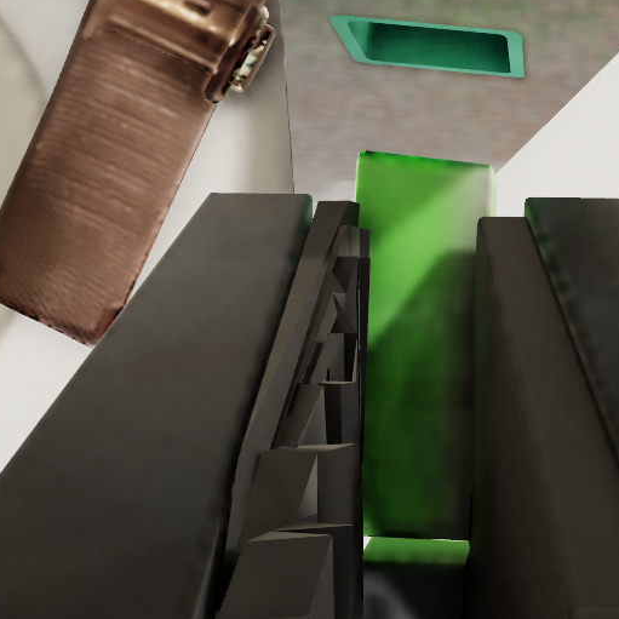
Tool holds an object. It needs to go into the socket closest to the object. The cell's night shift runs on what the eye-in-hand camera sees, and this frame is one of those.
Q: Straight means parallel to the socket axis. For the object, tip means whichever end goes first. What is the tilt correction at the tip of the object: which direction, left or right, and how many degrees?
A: Right, 2°
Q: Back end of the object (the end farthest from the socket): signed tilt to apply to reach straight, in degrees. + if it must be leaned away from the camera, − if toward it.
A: 5°
